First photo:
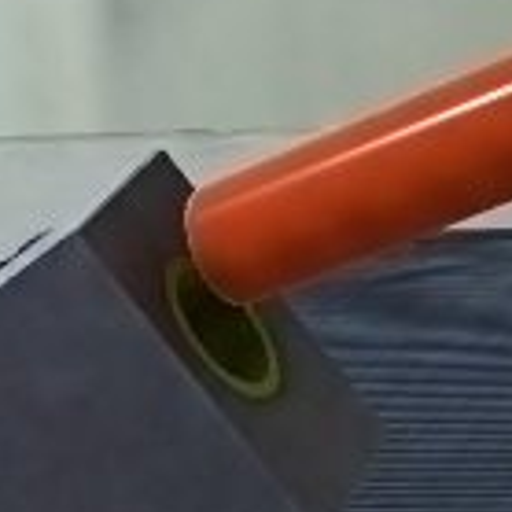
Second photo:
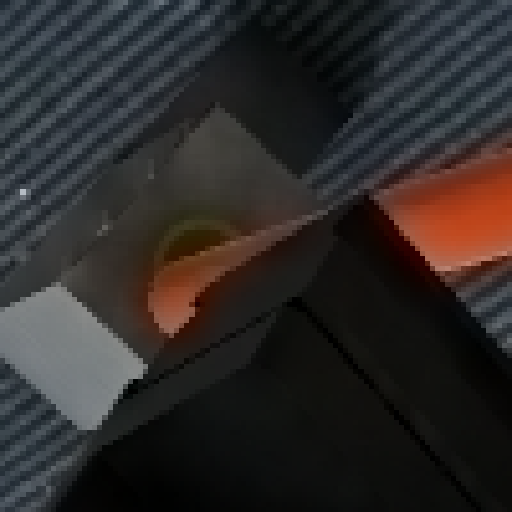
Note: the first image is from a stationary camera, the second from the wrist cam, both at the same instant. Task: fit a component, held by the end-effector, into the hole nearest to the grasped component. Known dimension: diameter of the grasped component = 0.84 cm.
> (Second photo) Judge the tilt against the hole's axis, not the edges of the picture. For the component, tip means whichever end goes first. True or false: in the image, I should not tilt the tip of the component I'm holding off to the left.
True
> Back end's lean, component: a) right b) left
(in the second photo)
a
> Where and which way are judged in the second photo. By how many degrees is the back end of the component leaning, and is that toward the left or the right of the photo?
13°, toward the right.
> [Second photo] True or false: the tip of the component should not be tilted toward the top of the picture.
False
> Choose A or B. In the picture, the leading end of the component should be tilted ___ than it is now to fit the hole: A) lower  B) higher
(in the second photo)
B
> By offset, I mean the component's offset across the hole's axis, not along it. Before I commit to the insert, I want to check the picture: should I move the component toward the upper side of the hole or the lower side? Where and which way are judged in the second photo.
Move it toward the upper side in the picture.
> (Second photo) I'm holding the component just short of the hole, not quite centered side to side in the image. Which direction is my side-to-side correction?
Rightward.
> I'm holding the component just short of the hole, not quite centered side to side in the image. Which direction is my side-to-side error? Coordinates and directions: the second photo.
Leftward.
